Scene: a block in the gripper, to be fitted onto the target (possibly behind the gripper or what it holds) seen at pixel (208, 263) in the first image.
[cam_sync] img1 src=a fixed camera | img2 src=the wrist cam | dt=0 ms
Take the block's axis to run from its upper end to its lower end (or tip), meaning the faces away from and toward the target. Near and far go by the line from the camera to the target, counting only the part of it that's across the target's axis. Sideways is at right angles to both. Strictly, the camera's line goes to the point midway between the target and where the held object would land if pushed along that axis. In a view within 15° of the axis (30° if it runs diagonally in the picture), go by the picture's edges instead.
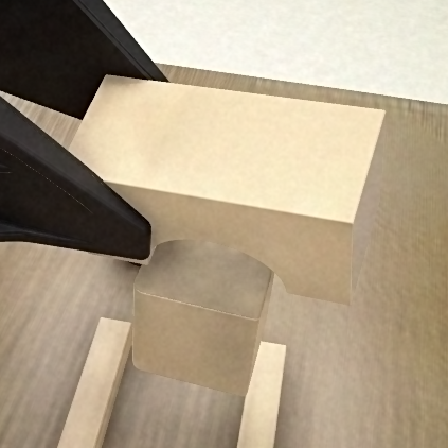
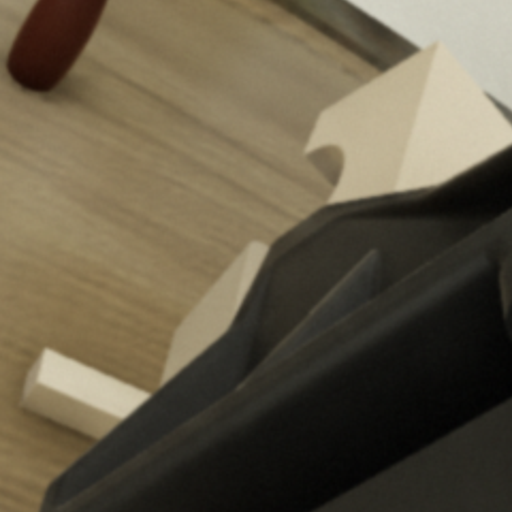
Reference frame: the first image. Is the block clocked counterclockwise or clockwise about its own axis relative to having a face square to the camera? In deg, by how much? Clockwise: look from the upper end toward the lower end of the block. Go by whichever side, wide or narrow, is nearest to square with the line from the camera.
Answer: Clockwise, 24 deg
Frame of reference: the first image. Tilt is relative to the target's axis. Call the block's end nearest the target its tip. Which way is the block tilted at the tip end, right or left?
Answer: Right
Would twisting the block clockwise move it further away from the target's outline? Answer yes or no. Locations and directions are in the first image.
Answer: Yes
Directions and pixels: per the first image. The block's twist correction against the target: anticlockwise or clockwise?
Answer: The twist correction is anticlockwise.
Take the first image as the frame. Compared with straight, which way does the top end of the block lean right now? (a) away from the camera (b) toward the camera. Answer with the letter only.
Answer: b
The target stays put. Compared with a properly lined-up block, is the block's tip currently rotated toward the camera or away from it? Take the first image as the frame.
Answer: The tip is rotated 12° away from the camera.
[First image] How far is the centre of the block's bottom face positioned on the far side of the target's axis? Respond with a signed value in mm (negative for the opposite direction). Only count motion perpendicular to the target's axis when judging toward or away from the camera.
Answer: 1.5
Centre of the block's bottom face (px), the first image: (231, 227)
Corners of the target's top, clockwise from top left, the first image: (163, 212), (282, 238), (258, 320), (129, 289)
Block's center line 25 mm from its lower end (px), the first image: (219, 154)
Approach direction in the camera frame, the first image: [-0.02, 0.68, 0.73]
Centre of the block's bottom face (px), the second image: (334, 269)
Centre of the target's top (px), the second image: (307, 327)
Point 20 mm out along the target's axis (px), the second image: (375, 258)
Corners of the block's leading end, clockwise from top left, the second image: (320, 112), (414, 214), (352, 456), (225, 345)
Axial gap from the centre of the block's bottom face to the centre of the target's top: 10.6 mm
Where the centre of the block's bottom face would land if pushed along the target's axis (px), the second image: (299, 305)
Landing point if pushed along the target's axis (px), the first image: (227, 261)
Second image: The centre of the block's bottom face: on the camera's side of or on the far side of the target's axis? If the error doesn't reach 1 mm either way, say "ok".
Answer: Far side
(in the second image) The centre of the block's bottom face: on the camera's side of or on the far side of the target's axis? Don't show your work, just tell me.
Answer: Far side
